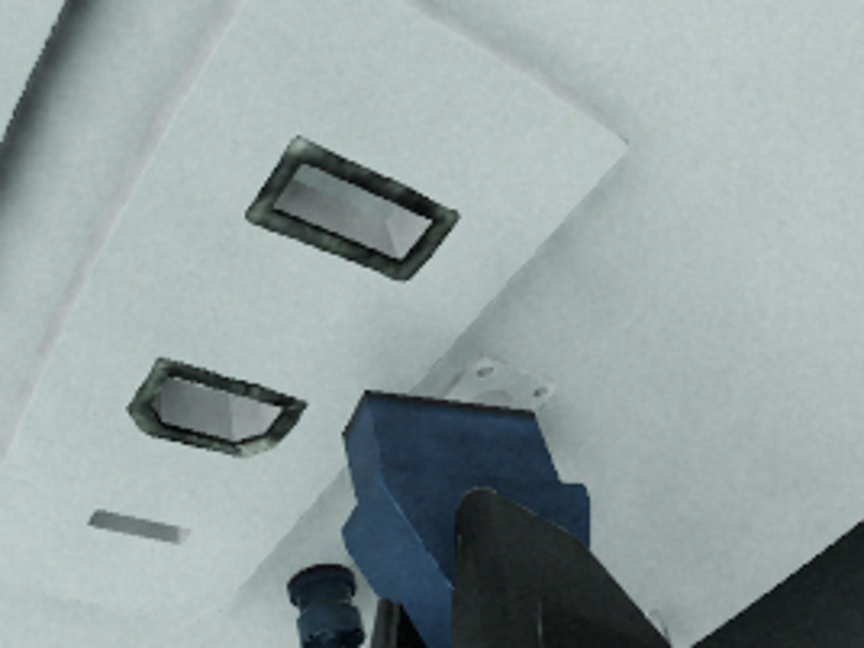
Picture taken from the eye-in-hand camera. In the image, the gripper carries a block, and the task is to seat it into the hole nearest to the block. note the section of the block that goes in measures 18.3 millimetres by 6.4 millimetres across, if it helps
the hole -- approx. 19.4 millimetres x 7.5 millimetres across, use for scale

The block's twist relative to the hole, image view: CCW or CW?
CCW

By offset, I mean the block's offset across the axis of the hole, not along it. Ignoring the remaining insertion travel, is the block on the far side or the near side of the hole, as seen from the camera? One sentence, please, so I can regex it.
It is on the far side.

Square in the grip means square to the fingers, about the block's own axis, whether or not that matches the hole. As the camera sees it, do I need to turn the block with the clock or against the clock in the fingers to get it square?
with

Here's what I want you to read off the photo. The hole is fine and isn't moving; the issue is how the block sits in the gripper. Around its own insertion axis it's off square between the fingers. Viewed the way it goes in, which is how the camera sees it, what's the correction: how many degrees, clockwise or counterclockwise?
12 degrees clockwise

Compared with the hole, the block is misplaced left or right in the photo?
Right

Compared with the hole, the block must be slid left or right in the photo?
Left

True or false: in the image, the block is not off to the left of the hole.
True
